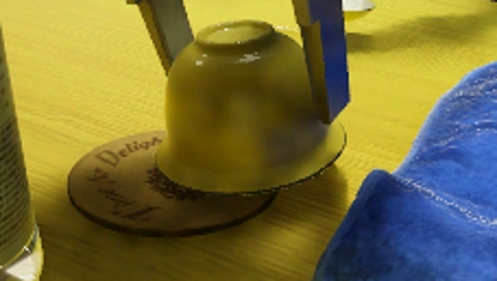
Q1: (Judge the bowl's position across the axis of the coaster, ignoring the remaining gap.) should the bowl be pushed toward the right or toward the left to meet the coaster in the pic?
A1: toward the left
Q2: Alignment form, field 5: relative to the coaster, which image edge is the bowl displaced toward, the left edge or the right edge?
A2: Right edge
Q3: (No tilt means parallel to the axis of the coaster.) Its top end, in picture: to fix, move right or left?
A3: right
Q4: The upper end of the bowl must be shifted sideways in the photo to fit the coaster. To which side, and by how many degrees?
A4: Right, 9°
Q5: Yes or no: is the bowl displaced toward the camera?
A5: No
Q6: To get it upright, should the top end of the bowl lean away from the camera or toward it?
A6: away
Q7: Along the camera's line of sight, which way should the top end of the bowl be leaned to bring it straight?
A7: Away from the camera
